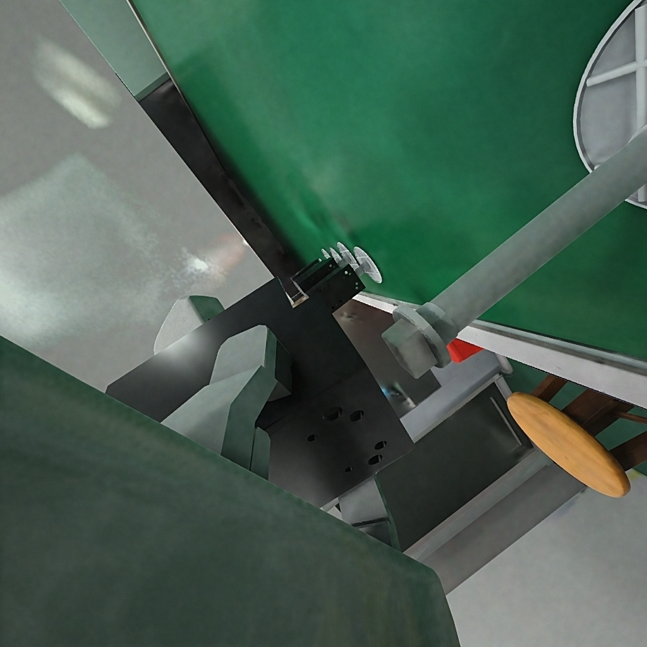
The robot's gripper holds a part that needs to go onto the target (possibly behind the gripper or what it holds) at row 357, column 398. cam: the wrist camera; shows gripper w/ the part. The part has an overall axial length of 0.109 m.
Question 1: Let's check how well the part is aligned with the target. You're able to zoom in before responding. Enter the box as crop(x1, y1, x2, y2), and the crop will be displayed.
crop(210, 260, 470, 520)
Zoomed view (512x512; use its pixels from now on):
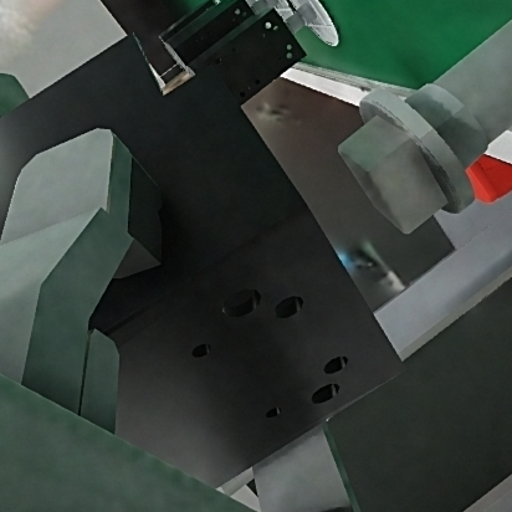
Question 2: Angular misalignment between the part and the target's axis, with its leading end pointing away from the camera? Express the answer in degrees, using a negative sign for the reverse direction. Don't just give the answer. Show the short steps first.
Leading end at x=313, y=222
30 mm back along its center line: x=188, y=301
If it were straight, that would be at x=194, y=313
The difference has a component of 0.3 px further from the camera
At about 1.15 px/mm, that's 0.3 / 1.15 = 0.3 mm
Its tail end leans asin(0.3 / 30) = 1° that way, so its leading end points nearer to the camera
Final answer: -1
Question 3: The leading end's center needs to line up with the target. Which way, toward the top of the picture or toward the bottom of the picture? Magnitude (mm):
2.0 mm down
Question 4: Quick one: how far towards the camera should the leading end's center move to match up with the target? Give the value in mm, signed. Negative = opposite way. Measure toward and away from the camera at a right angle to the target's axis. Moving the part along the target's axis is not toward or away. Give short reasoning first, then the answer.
Leading end at x=313, y=222, target at x=370, y=191
Gap along the axis ≈ 12.2 mm
Pushed straight on, it lands at x=361, y=185
Its miss has a component of 3.0 px further from the camera
Scale that way ≈ 0.68 px/mm
Offset = 3.0 / 0.68 = 4.4 mm
Final answer: 4.4
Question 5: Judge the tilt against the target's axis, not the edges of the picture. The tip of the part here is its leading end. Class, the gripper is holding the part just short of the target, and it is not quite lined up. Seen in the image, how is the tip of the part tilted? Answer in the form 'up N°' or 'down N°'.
down 5°
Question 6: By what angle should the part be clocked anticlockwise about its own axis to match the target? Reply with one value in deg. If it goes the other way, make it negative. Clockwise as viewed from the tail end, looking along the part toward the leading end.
12
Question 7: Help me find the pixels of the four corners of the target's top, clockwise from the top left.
x=333, y=145, x=366, y=173, x=408, y=239, x=373, y=207
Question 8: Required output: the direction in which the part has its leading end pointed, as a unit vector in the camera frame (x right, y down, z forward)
[0.84, -0.54, -0.02]
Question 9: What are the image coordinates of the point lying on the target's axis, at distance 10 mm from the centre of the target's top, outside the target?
x=329, y=223
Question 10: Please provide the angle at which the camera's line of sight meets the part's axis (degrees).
89
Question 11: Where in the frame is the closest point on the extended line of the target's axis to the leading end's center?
x=320, y=230
